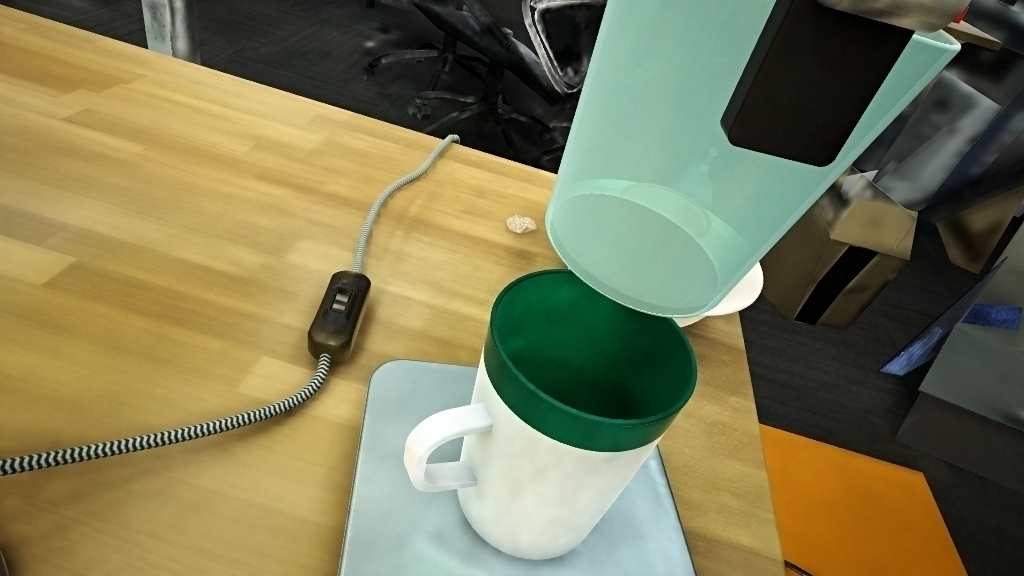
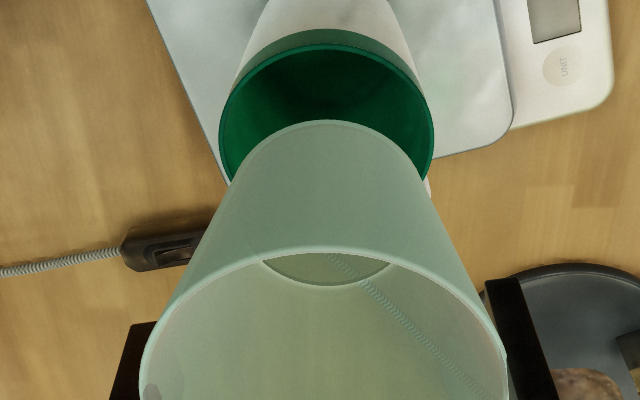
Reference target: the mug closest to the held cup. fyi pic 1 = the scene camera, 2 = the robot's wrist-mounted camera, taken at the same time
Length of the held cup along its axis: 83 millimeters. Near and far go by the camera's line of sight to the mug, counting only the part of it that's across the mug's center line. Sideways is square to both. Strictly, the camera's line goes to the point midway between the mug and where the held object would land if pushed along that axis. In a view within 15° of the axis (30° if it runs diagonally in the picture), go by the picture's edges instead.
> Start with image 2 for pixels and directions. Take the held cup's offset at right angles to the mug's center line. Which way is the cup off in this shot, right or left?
It's off to the right.
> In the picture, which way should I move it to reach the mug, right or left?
left
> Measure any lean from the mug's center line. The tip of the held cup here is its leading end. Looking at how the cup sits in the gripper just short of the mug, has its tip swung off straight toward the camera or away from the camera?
Its tip has swung 5° away from the camera.
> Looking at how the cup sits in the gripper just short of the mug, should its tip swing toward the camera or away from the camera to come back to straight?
Its tip should swing 5° toward the camera.
